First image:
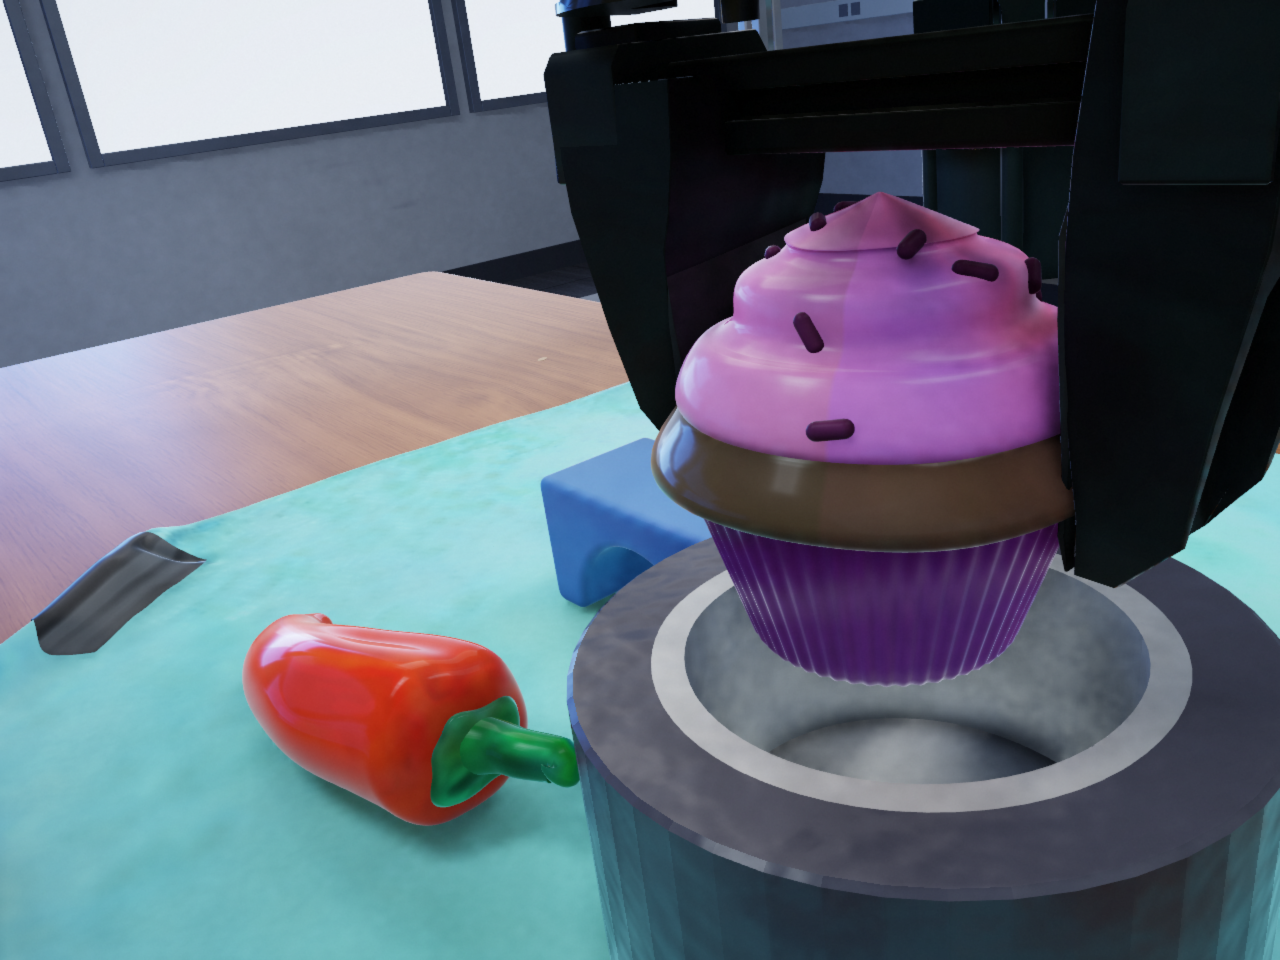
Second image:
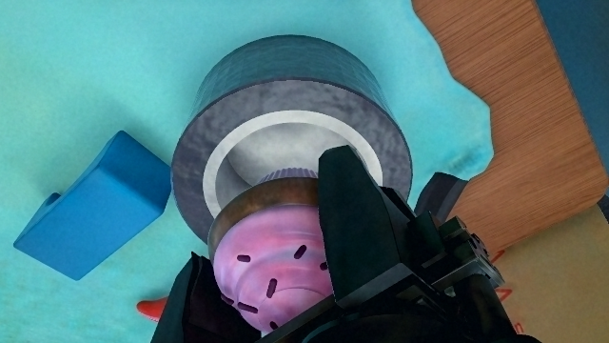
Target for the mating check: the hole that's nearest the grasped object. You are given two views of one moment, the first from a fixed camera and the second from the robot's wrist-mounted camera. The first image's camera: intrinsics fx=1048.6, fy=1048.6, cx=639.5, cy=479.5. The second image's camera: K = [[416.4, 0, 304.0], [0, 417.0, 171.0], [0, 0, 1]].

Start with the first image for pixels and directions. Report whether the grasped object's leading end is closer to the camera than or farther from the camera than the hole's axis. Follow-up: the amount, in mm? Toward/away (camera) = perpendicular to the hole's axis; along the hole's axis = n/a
0.8 mm closer
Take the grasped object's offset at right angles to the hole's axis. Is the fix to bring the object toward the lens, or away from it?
Away from the lens, 0.8 mm.
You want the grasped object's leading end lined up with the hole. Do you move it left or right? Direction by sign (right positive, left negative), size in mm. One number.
+2.6
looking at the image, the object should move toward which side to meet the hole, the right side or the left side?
the right side
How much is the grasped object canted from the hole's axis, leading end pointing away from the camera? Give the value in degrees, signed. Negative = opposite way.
-1.1
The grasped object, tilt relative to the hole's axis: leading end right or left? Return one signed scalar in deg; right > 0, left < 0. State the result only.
-1.2
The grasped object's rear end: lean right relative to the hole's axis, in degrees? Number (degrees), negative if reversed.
+1.2
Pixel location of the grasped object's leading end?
(881, 622)
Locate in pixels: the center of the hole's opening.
(904, 640)
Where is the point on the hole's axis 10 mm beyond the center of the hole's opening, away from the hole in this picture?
(903, 567)
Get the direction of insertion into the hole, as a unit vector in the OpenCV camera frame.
[0.12, 0.92, 0.37]
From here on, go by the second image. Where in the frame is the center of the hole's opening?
(293, 191)
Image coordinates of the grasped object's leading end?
(294, 202)
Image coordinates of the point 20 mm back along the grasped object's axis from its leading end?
(295, 243)
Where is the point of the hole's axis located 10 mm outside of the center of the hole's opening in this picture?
(294, 209)
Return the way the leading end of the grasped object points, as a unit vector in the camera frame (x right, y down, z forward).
[-0.03, -0.56, 0.83]
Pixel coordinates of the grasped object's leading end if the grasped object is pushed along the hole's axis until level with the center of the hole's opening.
(294, 197)
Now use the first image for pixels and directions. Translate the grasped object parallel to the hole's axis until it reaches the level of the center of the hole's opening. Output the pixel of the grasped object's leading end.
(882, 643)
